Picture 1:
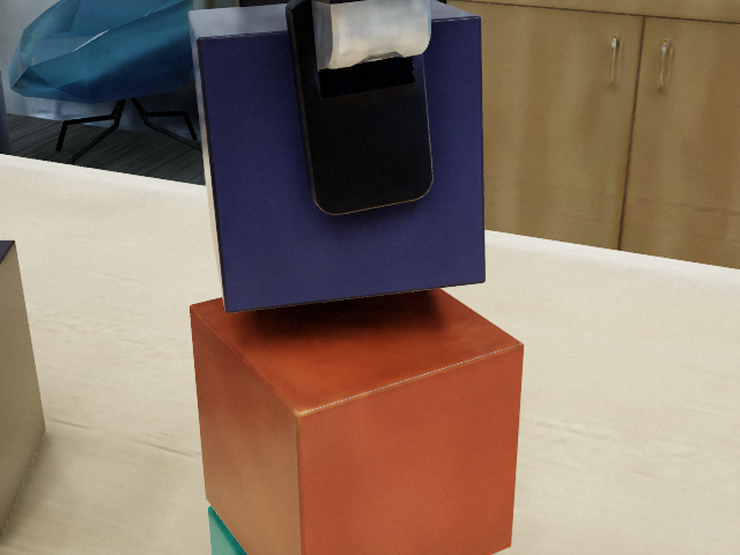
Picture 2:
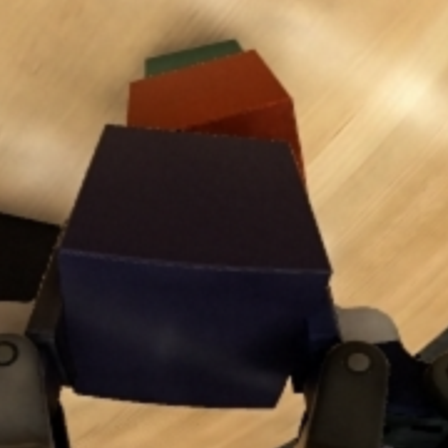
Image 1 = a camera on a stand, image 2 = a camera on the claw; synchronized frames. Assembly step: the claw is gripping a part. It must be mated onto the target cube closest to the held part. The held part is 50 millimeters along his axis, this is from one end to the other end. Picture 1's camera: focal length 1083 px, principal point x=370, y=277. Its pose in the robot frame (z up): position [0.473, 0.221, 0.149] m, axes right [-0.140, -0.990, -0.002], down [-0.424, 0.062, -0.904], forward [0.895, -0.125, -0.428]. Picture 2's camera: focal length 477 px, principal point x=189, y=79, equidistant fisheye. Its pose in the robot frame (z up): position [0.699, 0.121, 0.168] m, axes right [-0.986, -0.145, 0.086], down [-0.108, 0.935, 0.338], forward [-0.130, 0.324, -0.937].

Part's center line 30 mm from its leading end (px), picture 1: x=328, y=116
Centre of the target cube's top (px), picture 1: x=350, y=322
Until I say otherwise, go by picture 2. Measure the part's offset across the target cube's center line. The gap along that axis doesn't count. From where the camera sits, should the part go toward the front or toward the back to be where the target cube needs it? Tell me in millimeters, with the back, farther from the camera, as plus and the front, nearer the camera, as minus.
+3.1 mm
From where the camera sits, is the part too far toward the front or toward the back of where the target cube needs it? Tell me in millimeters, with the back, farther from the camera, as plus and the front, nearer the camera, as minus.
-3.1 mm
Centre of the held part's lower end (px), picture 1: x=337, y=259
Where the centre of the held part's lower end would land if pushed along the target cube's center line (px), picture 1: x=338, y=296
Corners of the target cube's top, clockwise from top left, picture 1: x=186, y=303, x=392, y=252, x=527, y=343, x=296, y=415
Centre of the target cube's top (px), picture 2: x=227, y=191
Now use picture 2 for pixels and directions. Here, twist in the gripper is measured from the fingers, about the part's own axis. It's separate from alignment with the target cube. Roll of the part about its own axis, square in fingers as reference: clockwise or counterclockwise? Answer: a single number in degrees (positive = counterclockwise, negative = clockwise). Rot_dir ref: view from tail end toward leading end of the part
-6
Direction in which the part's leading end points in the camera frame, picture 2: [0.02, -0.36, 0.93]
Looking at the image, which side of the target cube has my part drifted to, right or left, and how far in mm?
Left, 12.1 mm
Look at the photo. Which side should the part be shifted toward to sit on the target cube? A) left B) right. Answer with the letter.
B
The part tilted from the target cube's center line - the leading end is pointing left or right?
Right
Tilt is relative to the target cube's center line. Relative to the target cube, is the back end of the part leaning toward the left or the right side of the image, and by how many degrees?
Toward the left side, 6 degrees
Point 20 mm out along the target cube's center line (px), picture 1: x=350, y=231
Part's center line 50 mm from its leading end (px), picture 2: x=183, y=349
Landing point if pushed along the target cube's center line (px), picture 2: x=186, y=192
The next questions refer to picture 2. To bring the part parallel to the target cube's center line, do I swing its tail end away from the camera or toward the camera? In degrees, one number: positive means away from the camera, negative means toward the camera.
0
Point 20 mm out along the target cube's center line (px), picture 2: x=238, y=231
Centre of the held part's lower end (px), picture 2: x=188, y=208
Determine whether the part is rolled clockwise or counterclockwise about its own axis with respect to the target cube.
Clockwise
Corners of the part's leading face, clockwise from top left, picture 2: x=104, y=122, x=289, y=140, x=257, y=275, x=103, y=261
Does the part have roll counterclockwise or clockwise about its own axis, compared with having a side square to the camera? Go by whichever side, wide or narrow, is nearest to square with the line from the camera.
Clockwise
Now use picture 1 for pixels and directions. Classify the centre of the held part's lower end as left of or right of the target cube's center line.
Left
